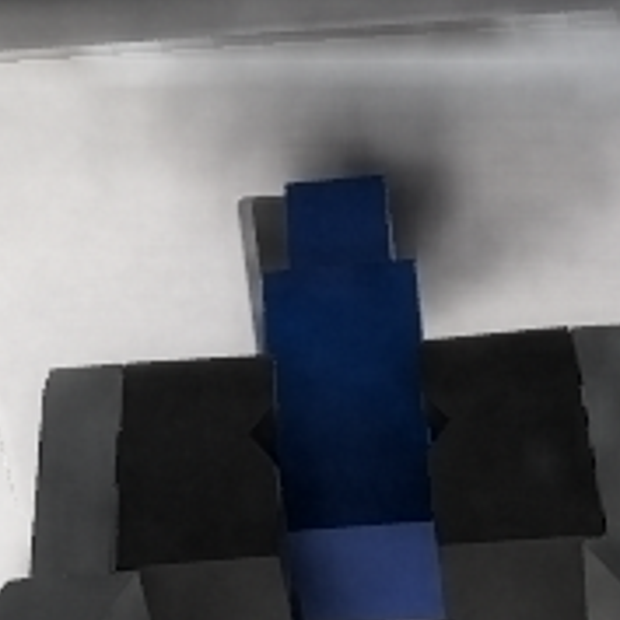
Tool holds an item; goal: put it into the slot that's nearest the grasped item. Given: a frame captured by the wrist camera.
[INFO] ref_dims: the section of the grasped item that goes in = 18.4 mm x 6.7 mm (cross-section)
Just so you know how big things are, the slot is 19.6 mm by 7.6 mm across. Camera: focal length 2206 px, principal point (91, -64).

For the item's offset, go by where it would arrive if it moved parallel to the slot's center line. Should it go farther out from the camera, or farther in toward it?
Farther out from the camera, 4.7 mm.
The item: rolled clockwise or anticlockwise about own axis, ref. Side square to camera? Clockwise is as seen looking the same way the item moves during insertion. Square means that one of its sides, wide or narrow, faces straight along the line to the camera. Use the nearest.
Anticlockwise
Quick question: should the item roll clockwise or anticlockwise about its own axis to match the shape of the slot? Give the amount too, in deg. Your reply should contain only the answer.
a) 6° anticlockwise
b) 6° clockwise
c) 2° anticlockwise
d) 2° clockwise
d
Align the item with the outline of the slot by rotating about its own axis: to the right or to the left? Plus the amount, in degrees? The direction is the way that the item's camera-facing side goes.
Right, 2°
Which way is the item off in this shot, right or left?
It's off to the right.
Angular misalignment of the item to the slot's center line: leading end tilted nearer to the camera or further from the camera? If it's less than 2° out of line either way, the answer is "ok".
ok
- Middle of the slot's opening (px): (302, 293)
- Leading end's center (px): (348, 273)
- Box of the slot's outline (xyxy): [236, 192, 363, 386]
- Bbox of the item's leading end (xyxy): [284, 174, 407, 365]
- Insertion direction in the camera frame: [0.05, -0.61, 0.79]
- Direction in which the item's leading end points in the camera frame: [0.04, -0.61, 0.79]
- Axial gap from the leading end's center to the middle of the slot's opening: 2.7 mm
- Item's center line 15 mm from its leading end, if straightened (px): (357, 442)
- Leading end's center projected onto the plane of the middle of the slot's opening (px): (346, 245)
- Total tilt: 1°
